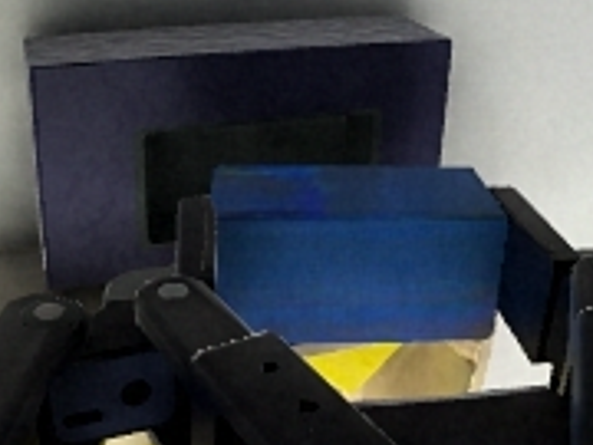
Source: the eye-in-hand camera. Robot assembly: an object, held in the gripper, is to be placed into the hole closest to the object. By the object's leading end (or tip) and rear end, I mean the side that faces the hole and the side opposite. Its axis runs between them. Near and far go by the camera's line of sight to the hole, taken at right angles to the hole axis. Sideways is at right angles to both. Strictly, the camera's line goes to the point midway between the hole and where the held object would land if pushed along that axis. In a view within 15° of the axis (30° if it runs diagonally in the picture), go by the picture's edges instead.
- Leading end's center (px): (344,224)
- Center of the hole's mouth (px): (262,178)
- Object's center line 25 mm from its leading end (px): (358,278)
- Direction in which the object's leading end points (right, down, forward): [0.06, -0.34, 0.94]
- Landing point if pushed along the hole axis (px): (302,178)

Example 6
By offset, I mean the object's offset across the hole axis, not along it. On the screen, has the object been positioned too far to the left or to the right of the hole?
It has been positioned too far to the right.

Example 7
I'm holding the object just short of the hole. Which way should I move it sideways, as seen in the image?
Left.

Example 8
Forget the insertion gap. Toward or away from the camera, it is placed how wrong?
Too far away from the camera

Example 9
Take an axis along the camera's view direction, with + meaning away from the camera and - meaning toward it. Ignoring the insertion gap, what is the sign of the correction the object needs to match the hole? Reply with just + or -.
-

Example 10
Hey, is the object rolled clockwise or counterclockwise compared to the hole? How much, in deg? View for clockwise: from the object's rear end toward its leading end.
0°

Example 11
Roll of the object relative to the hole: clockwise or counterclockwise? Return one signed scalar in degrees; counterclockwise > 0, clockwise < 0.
0

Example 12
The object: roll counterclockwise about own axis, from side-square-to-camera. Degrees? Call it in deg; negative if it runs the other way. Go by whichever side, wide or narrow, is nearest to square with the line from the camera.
-17

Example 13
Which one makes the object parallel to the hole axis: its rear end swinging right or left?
Right

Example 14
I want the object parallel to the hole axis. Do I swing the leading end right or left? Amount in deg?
Left, 12°

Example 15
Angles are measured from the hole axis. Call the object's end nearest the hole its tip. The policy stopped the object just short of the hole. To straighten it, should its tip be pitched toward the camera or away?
Its tip should be pitched toward the camera.
